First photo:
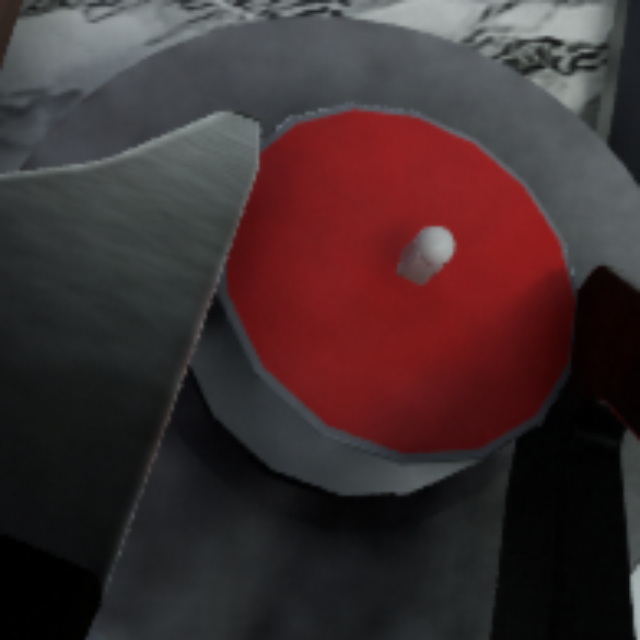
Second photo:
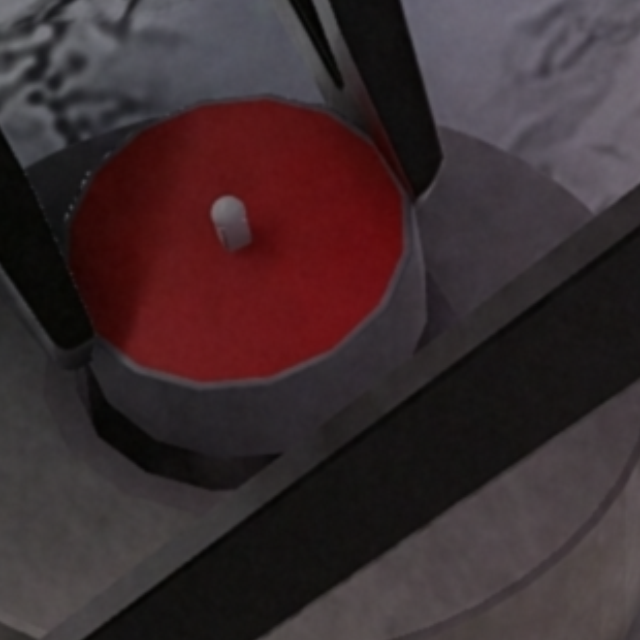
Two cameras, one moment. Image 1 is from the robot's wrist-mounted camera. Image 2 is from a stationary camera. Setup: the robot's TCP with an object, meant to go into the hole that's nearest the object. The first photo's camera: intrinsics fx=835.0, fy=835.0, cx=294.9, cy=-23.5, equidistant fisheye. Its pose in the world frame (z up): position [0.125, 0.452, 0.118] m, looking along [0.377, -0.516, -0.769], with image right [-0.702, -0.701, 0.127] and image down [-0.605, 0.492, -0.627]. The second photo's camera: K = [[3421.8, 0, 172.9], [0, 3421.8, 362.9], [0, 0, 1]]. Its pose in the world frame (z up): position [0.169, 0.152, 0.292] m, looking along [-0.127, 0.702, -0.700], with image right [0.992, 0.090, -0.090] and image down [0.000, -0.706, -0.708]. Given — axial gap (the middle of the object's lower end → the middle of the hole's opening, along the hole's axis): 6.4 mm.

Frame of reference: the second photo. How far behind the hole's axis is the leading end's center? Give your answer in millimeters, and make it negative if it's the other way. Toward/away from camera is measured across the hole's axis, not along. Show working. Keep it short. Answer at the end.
The second photo: leading end at (253, 308), hole at (253, 360)
The first photo: leading end at (356, 322), hole at (358, 329)
Let g be the gap along the axis, d the offset away from the second photo's camera, and s the offset to the right in the second photo
s ≈ 0.6 mm
In the second photo it looks 5.7 mm out along the axis: 0.71 g + 0.7 d = 5.7
In the first photo it looks 0.5 mm out along the axis: 0.32 g - 0.95 d - 0.01 s = 0.5
Solving: g = 6.4 mm, d = 1.6 mm
Final answer: 1.6
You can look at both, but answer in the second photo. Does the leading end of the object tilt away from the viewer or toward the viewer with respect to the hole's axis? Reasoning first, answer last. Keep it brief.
If it were straight, the object would be seen about 46° from end-on
It's seen about 34° from end-on
Its upper end leans 46 - 34 = 12° toward the viewer, so its leading end points away from the viewer
Final answer: Away
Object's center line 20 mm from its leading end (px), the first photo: (441, 238)
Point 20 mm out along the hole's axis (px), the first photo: (400, 274)
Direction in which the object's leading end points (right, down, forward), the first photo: [-0.32, 0.69, 0.65]
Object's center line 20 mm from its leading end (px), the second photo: (226, 205)
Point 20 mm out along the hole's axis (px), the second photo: (239, 228)
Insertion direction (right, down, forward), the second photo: [0.09, 0.71, 0.70]
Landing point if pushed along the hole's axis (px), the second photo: (258, 349)
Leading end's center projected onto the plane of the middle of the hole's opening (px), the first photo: (345, 337)
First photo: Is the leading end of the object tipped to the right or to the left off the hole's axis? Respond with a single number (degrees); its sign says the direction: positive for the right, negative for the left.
-11
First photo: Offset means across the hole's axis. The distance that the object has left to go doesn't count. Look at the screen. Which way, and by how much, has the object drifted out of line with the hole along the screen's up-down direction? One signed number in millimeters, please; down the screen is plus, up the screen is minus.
+0.9 mm
